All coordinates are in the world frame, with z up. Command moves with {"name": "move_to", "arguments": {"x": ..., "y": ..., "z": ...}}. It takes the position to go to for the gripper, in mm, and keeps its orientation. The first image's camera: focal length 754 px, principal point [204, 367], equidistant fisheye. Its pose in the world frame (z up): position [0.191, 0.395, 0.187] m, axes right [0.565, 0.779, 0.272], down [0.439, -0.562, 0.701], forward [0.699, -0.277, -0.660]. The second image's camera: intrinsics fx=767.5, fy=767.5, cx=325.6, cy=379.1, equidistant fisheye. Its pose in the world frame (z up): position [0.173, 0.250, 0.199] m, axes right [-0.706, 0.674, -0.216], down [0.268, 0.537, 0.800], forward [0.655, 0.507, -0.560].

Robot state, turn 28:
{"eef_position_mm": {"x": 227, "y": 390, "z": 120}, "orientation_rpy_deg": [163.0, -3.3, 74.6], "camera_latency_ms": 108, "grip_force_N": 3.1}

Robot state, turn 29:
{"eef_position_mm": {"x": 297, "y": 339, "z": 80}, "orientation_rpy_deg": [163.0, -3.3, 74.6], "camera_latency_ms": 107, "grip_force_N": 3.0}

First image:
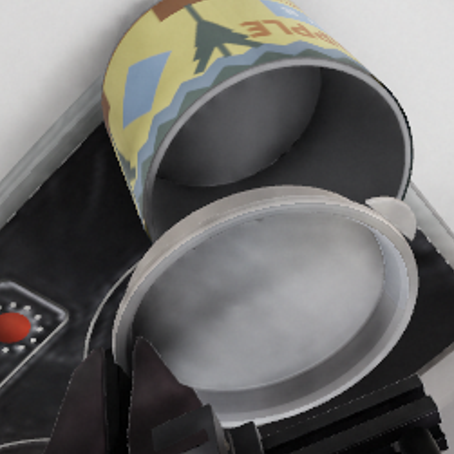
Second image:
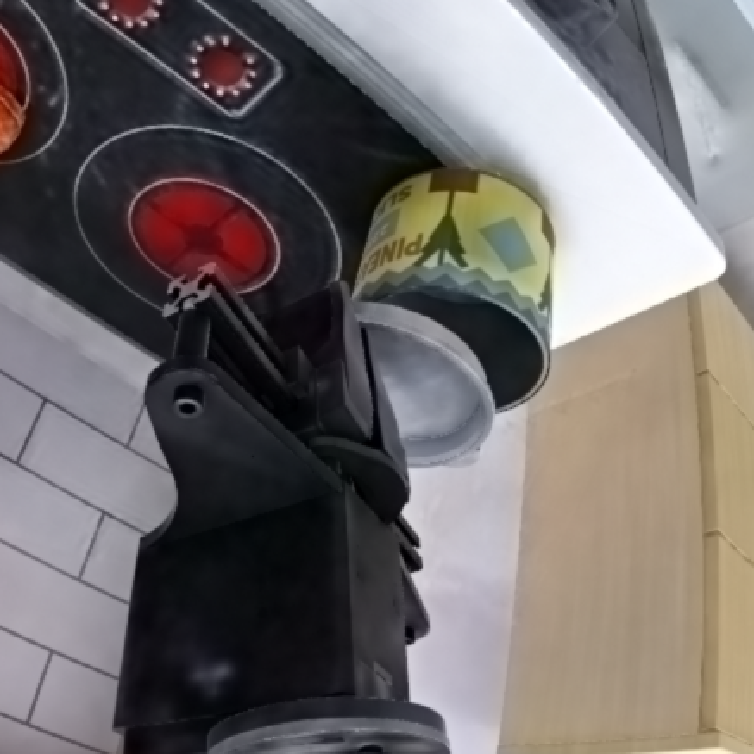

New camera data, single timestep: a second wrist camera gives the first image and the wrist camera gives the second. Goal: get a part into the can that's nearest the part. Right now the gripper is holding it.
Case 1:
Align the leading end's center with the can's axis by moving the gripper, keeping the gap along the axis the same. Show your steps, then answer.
Now at {"x": 297, "y": 339, "z": 80}
Move by {"x": -6, "y": 17, "z": 0}
x: 297 - 6 = 291
y: 339 + 17 = 356
z: 80 + 0 = 80
=> {"name": "move_to", "arguments": {"x": 291, "y": 356, "z": 80}}
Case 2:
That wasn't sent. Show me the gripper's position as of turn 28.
{"x": 227, "y": 390, "z": 120}
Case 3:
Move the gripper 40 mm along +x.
{"name": "move_to", "arguments": {"x": 337, "y": 339, "z": 80}}
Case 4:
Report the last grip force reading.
3.0 N
